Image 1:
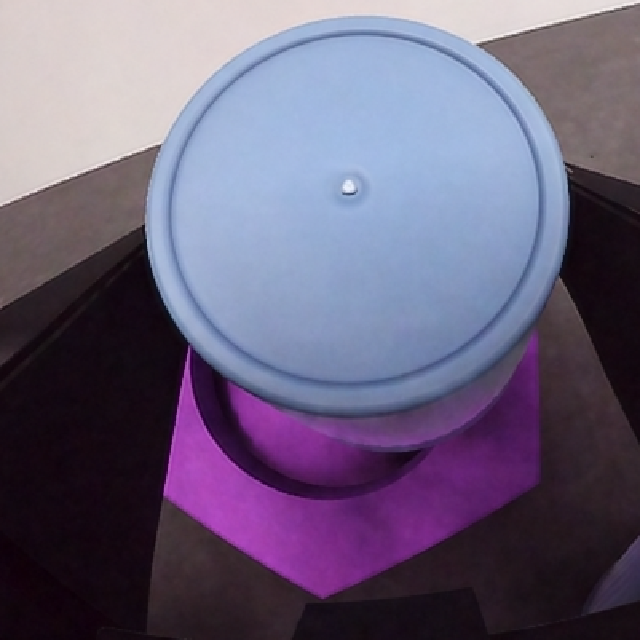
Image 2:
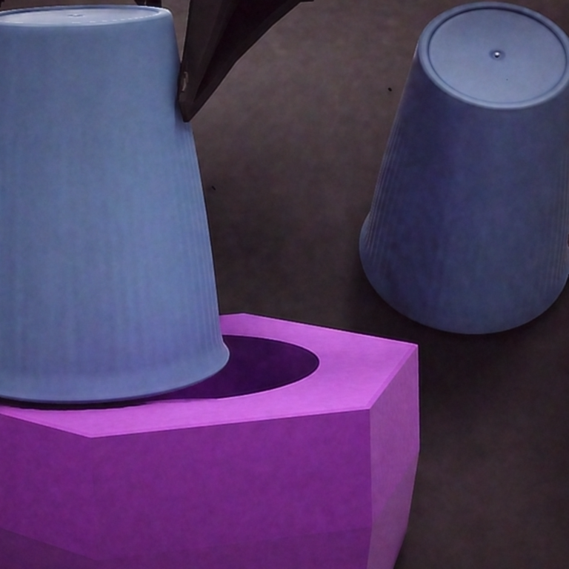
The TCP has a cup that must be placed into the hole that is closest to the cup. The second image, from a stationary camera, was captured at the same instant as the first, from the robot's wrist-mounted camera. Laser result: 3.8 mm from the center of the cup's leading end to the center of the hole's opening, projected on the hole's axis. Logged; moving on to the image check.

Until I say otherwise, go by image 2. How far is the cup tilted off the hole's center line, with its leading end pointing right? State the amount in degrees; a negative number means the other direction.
0
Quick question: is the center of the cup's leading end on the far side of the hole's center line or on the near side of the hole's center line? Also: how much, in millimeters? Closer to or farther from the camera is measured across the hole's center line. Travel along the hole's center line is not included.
near side, 7 mm
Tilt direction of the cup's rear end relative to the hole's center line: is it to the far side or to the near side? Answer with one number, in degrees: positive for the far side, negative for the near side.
-3
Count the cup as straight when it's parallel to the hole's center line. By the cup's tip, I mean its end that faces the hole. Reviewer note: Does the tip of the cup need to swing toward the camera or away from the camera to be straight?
The tip needs to swing 3° toward the camera.
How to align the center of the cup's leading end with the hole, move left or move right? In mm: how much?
right, 26 mm
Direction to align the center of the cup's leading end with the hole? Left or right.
right
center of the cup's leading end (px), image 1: (390, 317)
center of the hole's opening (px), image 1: (320, 363)
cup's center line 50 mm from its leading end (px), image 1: (379, 284)
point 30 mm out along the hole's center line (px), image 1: (302, 361)
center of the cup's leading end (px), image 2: (93, 363)
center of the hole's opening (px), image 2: (178, 365)
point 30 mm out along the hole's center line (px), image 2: (174, 272)
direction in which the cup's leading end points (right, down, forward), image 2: [0.02, 0.97, 0.24]
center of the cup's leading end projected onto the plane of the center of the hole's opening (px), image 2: (94, 374)
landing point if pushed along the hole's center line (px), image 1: (391, 318)
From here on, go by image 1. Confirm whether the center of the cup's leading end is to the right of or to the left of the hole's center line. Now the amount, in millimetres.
right, 22 mm
